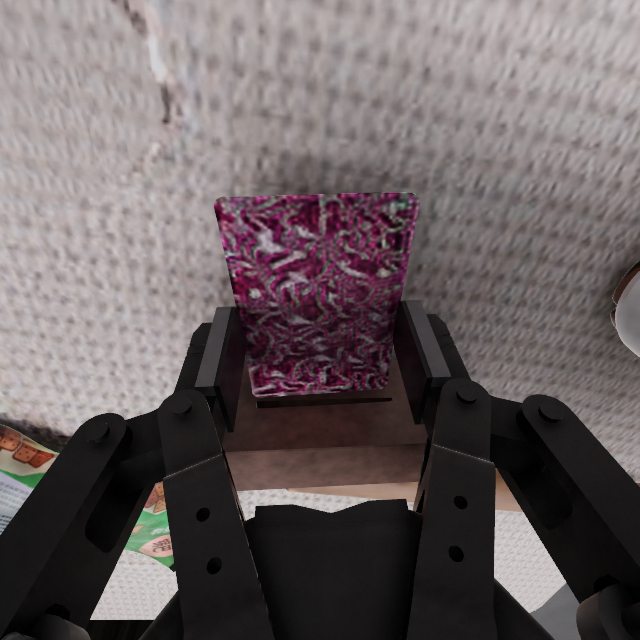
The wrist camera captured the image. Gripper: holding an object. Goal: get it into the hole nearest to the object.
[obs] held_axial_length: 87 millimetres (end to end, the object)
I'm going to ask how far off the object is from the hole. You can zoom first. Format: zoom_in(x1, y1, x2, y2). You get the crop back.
zoom_in(190, 130, 510, 450)
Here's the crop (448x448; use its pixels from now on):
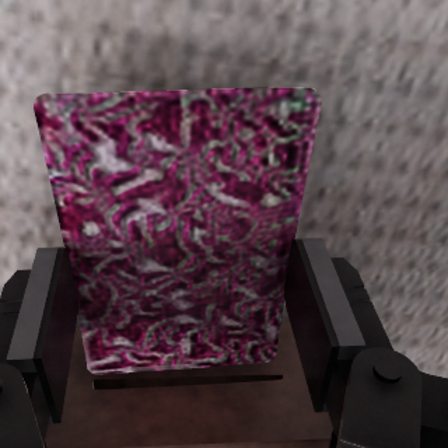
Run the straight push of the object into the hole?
No. Swing the object's rear end 8° away from the camera, pivoting on its leading end. Move the object 2.3 mm right. Then push it straight in.
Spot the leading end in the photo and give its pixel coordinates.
[182, 368]
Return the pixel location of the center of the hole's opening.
[189, 381]
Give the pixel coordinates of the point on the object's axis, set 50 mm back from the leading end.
[180, 239]
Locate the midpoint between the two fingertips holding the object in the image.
[181, 276]
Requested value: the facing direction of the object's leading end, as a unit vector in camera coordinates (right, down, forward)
[0.01, 0.75, 0.66]
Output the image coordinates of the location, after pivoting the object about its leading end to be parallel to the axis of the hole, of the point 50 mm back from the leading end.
[187, 223]
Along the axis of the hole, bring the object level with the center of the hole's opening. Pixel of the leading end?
[182, 382]
